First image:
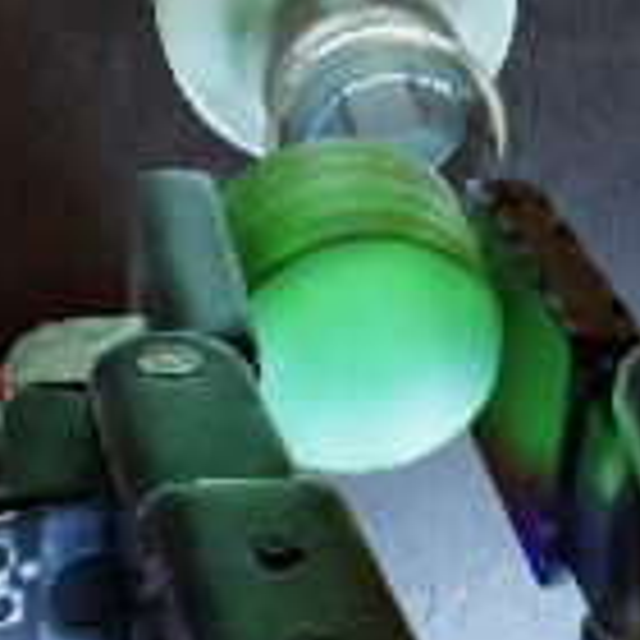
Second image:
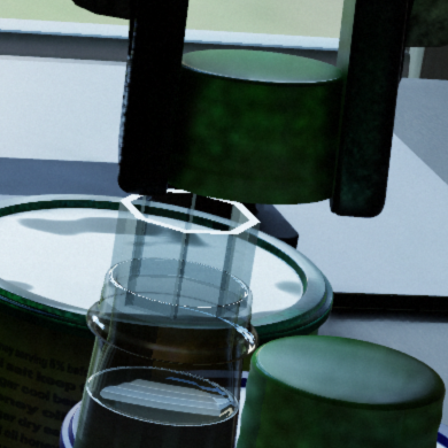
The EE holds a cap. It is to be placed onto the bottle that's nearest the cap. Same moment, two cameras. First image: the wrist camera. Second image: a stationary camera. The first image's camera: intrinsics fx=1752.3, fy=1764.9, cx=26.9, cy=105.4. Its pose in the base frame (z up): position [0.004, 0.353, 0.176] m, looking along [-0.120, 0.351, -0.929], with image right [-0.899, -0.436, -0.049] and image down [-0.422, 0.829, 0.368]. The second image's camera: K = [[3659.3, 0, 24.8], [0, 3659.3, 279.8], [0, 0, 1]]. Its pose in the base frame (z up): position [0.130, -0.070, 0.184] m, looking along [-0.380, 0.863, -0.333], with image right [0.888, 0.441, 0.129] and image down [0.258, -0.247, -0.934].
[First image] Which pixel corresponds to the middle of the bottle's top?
(411, 211)
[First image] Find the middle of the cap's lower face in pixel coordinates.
(330, 252)
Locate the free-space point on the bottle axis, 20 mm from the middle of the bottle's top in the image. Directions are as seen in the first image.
(446, 308)
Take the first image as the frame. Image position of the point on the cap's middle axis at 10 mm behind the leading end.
(347, 310)
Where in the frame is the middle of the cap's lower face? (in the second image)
(249, 184)
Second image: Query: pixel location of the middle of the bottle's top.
(190, 211)
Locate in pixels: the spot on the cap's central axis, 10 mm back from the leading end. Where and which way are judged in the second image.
(256, 117)
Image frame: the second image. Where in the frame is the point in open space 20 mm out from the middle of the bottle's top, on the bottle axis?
(210, 81)
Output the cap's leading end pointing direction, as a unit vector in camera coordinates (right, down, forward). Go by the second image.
[-0.08, 0.97, 0.24]
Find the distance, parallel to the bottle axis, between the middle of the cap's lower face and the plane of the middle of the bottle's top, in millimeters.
4.5 mm
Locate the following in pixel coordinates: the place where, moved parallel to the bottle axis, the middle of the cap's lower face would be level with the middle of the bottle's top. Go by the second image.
(245, 212)
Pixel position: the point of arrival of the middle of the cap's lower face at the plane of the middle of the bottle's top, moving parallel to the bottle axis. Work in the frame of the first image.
(325, 232)
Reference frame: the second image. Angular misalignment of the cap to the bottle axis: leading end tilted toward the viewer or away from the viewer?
Toward
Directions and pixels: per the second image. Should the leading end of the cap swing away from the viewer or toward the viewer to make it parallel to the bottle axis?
Away
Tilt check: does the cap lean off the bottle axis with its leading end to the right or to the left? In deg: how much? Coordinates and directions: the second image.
3.4 degrees right
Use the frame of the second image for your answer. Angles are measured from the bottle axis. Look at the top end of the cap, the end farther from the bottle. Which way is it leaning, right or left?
Left
